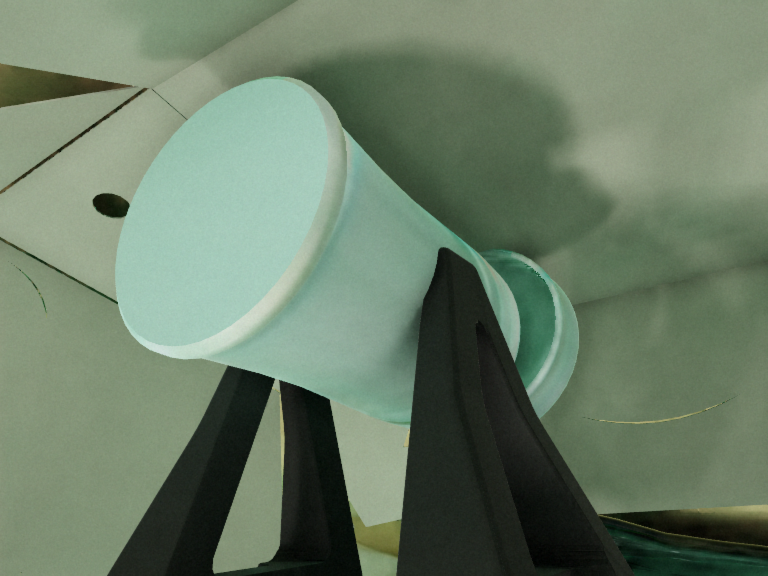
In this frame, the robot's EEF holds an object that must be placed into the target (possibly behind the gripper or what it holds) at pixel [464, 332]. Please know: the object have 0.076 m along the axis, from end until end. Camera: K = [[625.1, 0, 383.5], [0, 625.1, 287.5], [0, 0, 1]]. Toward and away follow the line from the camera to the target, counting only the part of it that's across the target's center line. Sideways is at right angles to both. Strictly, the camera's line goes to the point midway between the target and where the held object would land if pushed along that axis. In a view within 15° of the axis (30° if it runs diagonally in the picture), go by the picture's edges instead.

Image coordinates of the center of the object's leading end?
(433, 339)
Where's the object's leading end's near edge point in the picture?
(496, 396)
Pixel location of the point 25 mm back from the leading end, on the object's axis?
(380, 307)
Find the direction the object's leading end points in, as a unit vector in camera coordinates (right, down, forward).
[0.54, 0.35, 0.77]
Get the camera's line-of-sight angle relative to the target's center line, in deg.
38
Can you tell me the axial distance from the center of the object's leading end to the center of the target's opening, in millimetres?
3.5
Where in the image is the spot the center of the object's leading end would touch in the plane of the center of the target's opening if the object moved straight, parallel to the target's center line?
(440, 344)
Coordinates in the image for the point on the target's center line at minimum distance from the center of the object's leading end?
(458, 326)
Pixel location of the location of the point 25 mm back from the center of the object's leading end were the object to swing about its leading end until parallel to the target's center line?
(380, 293)
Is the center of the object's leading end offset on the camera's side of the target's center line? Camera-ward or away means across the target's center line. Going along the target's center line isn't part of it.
no
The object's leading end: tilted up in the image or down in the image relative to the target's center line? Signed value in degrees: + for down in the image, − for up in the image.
-5
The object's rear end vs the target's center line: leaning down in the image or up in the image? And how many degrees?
5 deg down
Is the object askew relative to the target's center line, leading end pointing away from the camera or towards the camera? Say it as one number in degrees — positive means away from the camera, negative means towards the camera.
7
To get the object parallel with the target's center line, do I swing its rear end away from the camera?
yes
